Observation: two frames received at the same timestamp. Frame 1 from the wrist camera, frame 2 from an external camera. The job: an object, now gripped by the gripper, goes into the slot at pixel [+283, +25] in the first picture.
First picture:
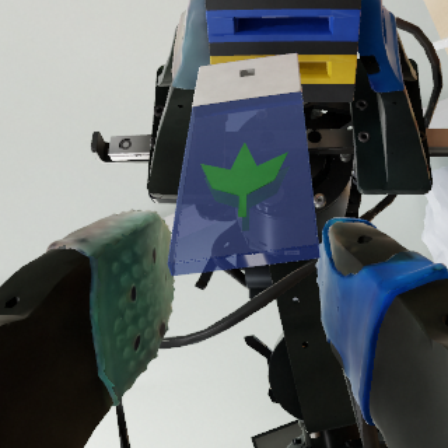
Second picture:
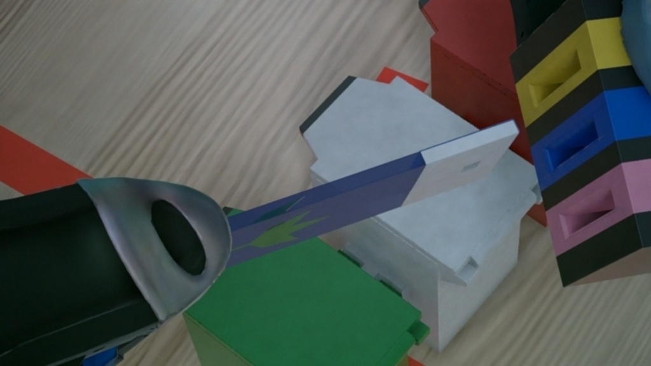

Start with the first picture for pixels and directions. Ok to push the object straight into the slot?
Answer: No. Swing the object's rear end 10 degrees farther from the camera, pivoting on its leading end. Twist it 7 degrees clockwise, as seen from its rear end. Shift the object 9.0 mm right. Then guide it straight in.
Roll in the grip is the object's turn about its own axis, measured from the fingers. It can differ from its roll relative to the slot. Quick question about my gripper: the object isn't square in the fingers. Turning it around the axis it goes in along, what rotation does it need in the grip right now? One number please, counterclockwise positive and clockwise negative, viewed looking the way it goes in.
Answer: -7°
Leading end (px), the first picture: (248, 64)
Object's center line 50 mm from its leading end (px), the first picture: (245, 173)
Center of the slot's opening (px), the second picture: (570, 144)
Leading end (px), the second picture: (500, 148)
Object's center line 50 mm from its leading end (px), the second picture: (289, 221)
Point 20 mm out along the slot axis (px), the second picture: (488, 156)
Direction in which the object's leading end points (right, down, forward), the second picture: [0.91, -0.31, 0.28]
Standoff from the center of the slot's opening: 20.6 mm
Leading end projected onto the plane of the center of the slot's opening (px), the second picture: (586, 136)
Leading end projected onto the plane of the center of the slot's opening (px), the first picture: (252, 23)
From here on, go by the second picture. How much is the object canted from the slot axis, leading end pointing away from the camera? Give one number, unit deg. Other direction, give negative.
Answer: 0
